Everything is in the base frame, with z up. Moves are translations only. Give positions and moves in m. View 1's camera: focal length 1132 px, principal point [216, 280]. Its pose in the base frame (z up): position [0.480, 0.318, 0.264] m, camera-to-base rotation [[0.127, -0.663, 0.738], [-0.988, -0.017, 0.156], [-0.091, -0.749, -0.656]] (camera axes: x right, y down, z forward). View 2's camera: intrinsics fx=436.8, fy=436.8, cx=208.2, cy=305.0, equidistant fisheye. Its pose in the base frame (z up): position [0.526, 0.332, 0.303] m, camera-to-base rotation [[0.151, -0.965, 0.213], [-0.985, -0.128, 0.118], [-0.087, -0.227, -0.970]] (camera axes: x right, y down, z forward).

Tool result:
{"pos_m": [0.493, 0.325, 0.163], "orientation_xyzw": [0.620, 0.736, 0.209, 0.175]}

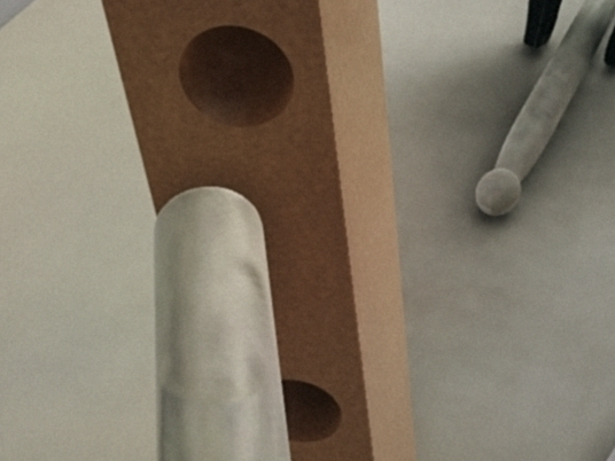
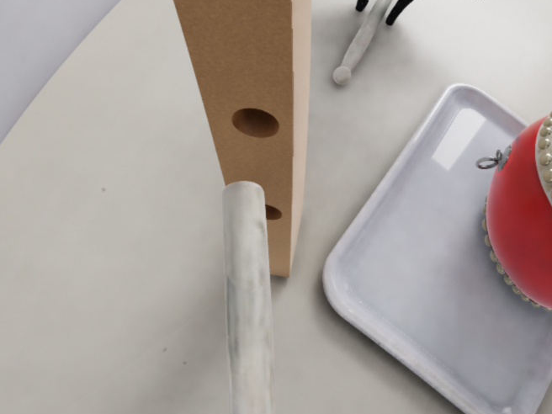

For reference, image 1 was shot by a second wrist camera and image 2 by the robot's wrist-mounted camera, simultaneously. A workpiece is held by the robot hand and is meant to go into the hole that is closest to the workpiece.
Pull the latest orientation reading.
[0.620, 0.736, 0.209, 0.175]

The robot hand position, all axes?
[0.493, 0.325, 0.163]
